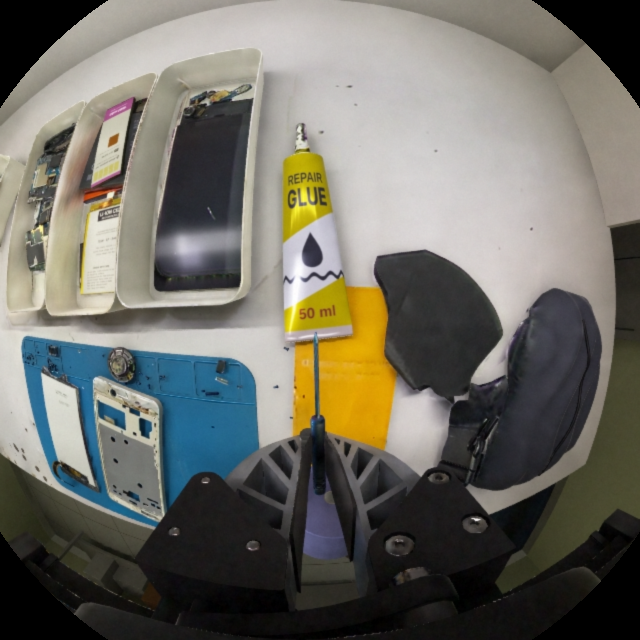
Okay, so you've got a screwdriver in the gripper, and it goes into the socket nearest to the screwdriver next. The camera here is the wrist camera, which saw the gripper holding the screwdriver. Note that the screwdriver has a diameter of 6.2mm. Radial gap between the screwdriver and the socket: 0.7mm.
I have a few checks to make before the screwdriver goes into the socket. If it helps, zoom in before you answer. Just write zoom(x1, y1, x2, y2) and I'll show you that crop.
zoom(260, 440, 360, 540)
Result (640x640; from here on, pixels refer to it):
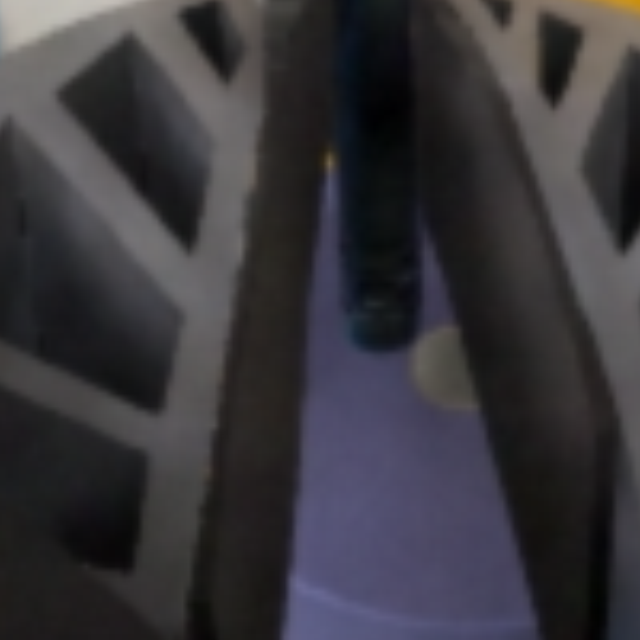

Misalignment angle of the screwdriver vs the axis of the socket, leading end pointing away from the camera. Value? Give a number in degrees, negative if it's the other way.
-10

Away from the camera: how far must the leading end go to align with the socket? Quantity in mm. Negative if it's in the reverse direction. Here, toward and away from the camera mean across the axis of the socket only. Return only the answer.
+2.6

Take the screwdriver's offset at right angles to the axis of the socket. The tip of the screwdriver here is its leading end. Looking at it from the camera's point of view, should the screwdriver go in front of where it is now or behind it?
behind

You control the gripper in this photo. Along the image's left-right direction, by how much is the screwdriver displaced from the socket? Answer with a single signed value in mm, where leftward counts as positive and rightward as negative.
+6.6 mm

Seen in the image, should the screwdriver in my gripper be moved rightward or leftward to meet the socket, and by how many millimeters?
Rightward, 6.6 mm

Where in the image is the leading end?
[382, 330]

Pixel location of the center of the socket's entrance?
[461, 367]

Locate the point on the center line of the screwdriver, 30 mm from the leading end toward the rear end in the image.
[373, 38]

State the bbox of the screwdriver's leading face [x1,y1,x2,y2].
[341, 302, 422, 358]

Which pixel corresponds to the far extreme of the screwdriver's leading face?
[387, 302]

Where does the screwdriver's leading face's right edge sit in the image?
[422, 332]

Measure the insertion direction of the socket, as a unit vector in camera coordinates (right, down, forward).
[-0.05, 0.94, 0.35]

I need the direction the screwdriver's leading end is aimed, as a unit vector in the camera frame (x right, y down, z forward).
[0.02, 0.98, 0.17]

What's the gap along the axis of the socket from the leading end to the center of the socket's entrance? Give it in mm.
8.5 mm

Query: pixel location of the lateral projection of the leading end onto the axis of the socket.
[470, 313]

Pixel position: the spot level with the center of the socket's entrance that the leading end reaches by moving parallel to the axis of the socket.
[376, 382]

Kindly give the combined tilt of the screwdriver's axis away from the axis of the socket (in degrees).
11 degrees
